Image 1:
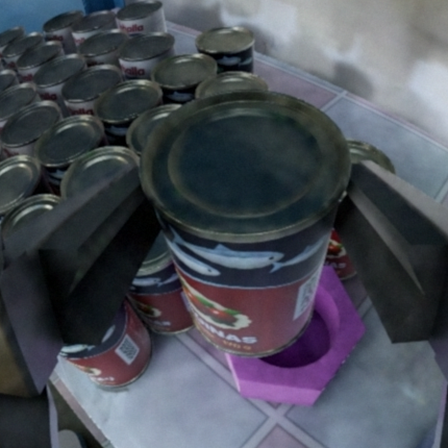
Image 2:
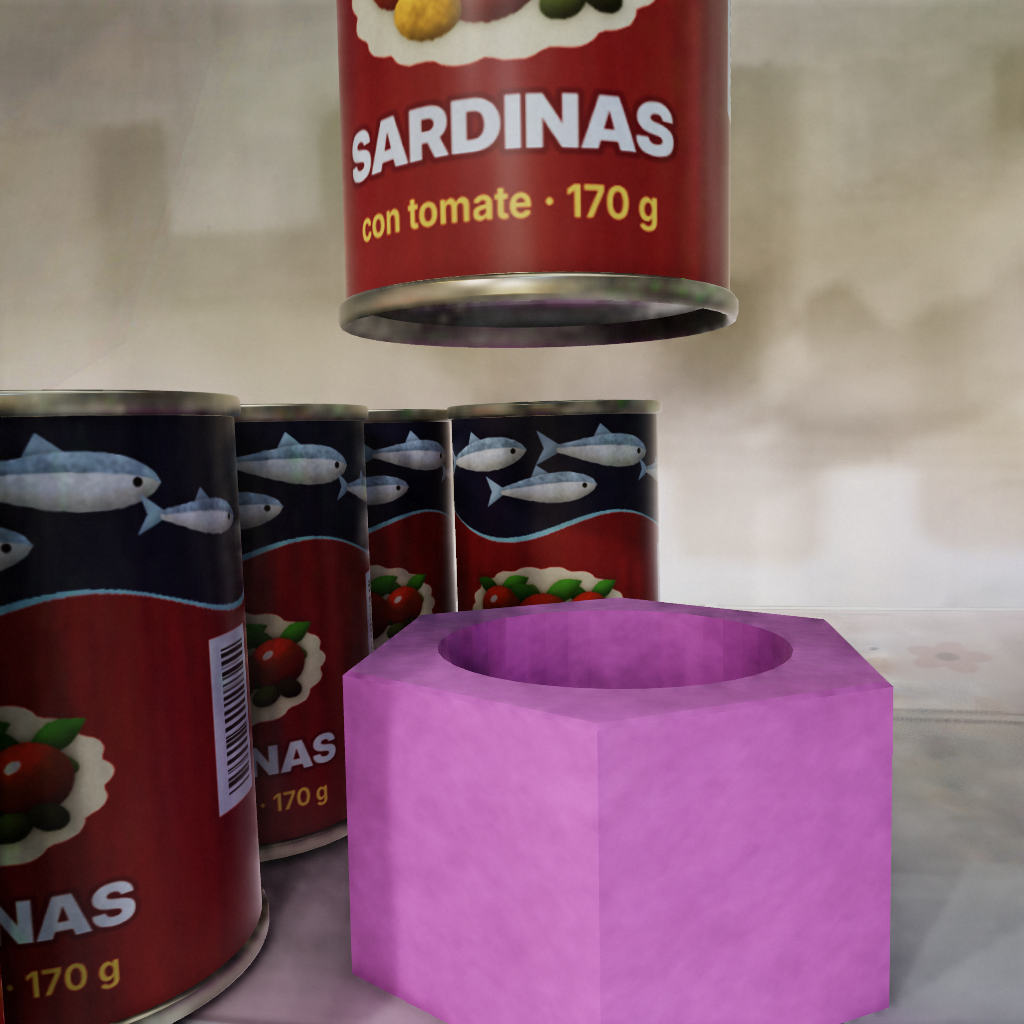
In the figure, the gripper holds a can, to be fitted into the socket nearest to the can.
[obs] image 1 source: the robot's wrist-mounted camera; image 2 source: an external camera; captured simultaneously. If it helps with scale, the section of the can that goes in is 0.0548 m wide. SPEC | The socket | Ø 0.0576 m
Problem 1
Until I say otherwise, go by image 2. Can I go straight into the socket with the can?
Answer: No. Move the can 11 mm right and 20 mm to the far side. Then push it straight in.
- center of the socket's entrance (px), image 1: (289,319)
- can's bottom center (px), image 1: (251,298)
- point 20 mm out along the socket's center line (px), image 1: (291,304)
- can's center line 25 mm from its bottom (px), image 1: (250,270)
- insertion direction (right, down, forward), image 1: [0.01, 0.56, 0.83]
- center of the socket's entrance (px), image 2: (611,642)
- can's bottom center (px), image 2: (537,329)
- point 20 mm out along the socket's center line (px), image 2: (610,522)
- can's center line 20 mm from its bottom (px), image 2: (535,183)
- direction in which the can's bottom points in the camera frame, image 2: [0.02, 1.00, 0.08]
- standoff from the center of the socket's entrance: 49 mm
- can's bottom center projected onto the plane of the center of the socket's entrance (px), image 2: (542,673)
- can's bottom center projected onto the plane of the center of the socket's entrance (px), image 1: (252,337)
